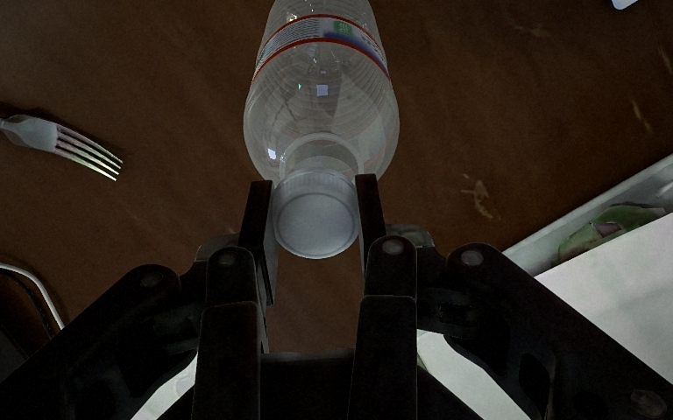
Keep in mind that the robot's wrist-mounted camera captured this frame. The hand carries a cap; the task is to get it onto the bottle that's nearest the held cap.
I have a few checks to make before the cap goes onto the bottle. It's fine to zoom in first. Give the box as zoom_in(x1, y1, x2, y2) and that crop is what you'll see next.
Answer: zoom_in(260, 120, 410, 270)
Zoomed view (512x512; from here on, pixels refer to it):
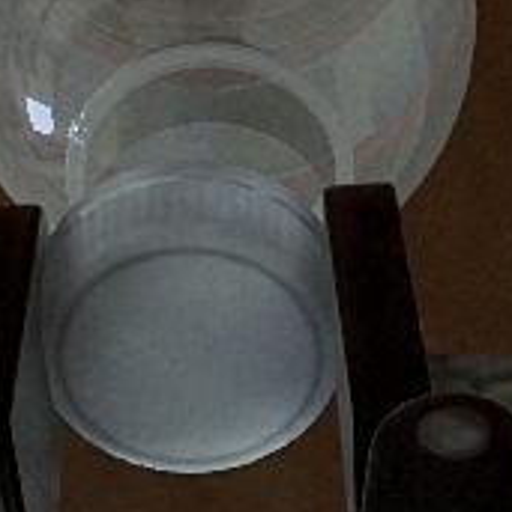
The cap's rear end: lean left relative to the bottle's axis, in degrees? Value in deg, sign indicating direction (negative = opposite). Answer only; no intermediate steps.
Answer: 0
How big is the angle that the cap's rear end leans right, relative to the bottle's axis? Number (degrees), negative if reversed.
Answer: 0
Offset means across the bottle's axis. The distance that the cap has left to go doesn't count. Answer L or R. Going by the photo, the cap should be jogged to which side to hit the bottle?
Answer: R
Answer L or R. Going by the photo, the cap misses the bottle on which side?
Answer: L
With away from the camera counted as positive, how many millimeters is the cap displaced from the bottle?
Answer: 2.0 mm
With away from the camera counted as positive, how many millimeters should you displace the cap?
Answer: -2.0 mm
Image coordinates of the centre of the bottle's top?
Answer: (210,232)
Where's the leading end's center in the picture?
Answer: (191,288)
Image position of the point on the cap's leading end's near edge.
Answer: (191,157)
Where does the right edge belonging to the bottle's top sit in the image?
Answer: (337,233)
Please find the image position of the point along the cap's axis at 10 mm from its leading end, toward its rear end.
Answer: (189,349)
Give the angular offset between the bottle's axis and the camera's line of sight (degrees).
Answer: 32 degrees
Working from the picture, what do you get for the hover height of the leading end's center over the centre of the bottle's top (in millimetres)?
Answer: 7.1 mm
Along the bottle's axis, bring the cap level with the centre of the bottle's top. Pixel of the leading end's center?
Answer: (191,249)
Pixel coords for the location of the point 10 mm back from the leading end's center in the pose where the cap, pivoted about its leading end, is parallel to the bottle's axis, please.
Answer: (190,349)
